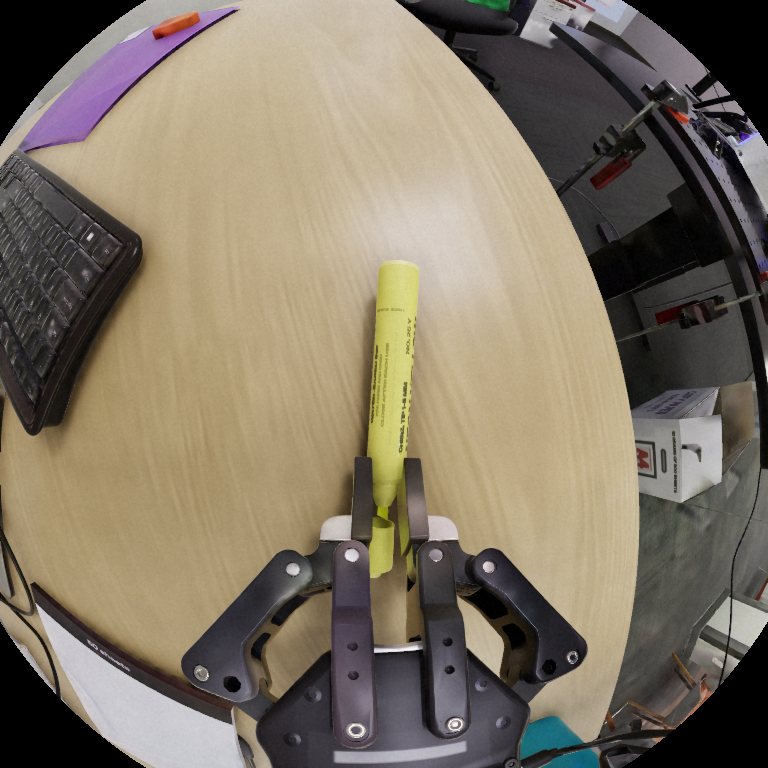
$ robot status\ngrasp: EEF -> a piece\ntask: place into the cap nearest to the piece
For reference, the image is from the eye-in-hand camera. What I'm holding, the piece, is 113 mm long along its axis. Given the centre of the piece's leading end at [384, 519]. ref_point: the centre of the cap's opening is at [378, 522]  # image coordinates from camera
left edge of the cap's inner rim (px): [364, 520]
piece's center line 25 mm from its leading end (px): [388, 467]
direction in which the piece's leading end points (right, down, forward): [-0.07, 1.00, 0.02]
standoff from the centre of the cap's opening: 2 mm
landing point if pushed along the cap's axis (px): [383, 523]
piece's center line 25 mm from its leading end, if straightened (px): [391, 466]

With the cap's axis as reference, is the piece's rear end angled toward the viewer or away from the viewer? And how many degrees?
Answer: 5.9° toward

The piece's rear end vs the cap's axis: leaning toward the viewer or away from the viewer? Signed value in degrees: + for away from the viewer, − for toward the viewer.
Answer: -5.9

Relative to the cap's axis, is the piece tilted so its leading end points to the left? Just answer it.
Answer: no

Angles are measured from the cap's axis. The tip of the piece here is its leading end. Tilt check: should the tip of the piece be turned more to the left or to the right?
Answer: left
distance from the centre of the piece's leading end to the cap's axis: 2 mm
